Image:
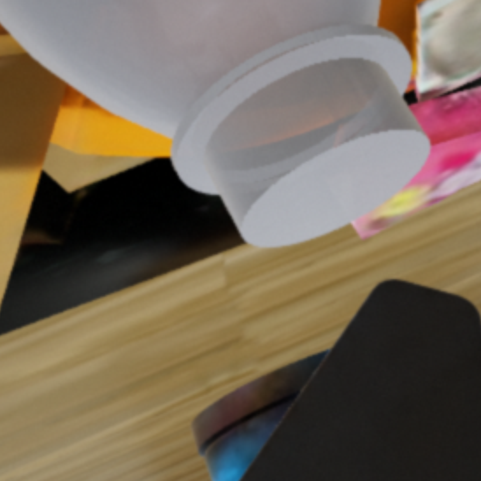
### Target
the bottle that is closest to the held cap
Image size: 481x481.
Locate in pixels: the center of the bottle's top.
[336, 192]
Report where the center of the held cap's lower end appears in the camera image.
[320, 385]
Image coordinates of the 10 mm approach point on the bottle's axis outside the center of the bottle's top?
[371, 261]
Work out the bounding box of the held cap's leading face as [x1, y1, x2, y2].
[190, 326, 447, 436]
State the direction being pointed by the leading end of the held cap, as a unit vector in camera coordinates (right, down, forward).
[-0.33, -0.90, 0.27]
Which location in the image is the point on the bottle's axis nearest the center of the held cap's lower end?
[412, 342]
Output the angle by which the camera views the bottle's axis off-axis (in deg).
69°
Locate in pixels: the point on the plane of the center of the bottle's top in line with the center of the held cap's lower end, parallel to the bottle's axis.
[247, 231]
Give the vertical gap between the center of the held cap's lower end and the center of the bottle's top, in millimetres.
21 mm
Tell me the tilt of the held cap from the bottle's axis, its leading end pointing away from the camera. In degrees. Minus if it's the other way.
1
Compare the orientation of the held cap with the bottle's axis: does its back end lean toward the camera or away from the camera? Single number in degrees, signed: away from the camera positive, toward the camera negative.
-1
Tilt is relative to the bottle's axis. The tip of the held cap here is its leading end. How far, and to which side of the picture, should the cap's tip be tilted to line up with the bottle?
5° to the left
